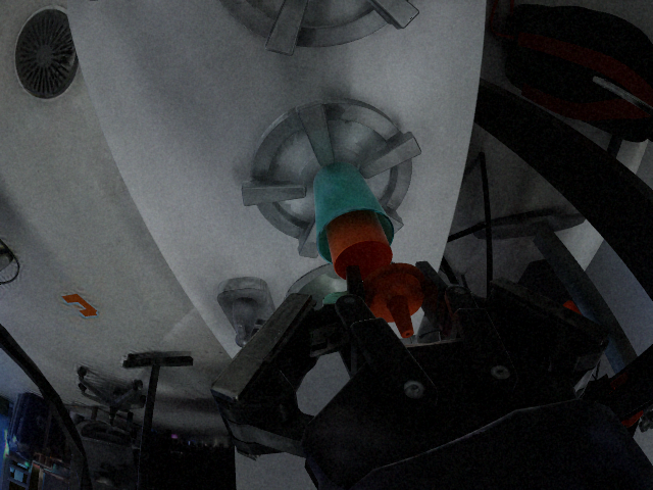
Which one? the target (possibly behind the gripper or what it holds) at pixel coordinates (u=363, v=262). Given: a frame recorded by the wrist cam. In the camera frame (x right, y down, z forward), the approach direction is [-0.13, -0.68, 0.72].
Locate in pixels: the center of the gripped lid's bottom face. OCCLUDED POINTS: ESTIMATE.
(392, 289)
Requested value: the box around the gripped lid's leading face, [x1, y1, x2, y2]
[358, 262, 424, 312]
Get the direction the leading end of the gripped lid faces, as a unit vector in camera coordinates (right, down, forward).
[-0.08, -0.57, 0.82]
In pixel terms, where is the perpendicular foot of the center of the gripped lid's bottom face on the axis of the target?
(373, 296)
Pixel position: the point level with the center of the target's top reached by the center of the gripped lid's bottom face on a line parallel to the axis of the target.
(380, 256)
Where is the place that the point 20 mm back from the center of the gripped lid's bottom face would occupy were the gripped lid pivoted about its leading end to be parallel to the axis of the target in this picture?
(403, 321)
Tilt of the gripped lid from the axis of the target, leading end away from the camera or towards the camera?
Away
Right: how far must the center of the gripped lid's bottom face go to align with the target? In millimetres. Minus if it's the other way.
-10
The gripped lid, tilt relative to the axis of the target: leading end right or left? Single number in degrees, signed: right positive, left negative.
0
